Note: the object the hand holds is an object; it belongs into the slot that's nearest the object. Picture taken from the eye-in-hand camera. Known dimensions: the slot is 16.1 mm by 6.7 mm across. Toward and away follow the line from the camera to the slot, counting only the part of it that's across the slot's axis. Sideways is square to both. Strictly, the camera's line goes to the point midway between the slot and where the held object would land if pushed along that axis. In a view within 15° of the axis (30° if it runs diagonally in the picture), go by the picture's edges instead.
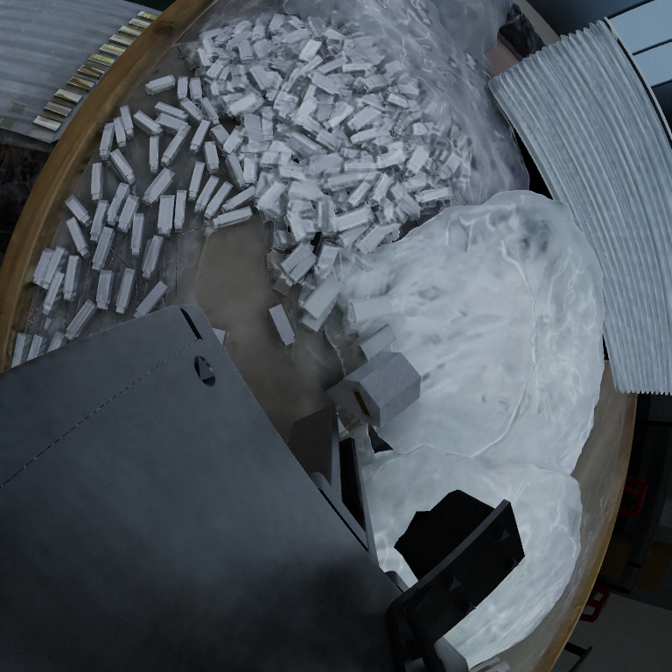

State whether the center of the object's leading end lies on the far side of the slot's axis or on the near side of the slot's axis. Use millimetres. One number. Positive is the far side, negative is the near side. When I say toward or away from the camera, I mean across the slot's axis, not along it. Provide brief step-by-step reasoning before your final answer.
Leading end at [341, 421], slot at [361, 403]
Gap along the axis ≈ 18.8 mm
Pushed straight in, it lands at [367, 402]
Its miss has a component of 5.3 px to the near side
Scale that way ≈ 0.7 px/mm
Offset = 5.3 / 0.7 = 7.6 mm
Final answer: -7.6
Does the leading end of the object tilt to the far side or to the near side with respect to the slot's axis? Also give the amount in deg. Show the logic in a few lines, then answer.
If it were straight, the object would be seen about 72° from end-on
It's seen about 76° from end-on
Its rear end leans 76 - 72 = 4° to the far side, so its leading end points to the near side
Final answer: near side, 4 degrees
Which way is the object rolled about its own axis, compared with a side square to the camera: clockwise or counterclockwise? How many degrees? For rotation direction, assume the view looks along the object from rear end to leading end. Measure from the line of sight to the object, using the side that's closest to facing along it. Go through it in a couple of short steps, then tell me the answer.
Across its leading end, its midline runs from [335, 410] to [347, 431]
Square to the camera, that would run from [333, 410] to [349, 432]
So it's rolled about 26° clockwise
Final answer: clockwise, 26 degrees
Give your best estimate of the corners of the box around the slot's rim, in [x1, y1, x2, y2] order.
[354, 391, 369, 415]
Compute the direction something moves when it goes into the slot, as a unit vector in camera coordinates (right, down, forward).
[0.78, -0.45, 0.43]
